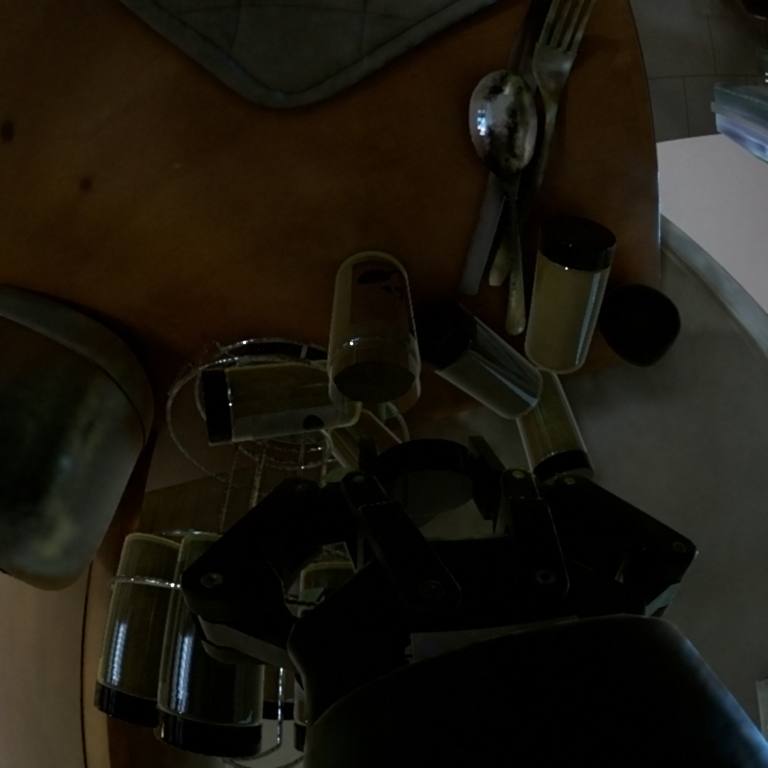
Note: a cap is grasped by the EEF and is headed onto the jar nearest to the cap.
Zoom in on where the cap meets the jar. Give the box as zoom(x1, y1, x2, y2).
zoom(290, 300, 530, 540)
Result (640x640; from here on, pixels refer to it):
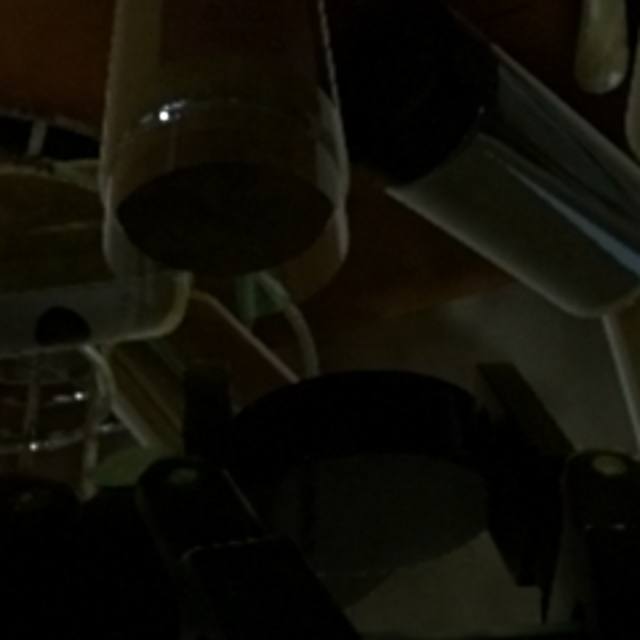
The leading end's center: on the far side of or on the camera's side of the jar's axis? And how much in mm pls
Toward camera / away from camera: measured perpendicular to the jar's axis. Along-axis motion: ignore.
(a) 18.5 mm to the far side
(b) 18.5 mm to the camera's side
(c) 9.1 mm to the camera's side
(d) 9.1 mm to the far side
a
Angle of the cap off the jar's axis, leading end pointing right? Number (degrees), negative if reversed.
1.4
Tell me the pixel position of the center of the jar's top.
(224, 207)
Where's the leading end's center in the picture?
(357, 446)
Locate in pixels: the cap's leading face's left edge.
(221, 453)
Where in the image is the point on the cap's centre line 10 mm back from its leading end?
(361, 500)
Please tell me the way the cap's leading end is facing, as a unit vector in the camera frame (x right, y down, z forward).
[-0.01, -0.73, 0.68]
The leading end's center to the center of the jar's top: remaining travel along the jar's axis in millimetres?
37.2 mm
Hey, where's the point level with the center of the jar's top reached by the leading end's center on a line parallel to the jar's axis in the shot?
(336, 267)
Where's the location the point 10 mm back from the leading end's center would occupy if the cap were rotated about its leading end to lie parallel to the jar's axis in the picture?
(363, 501)
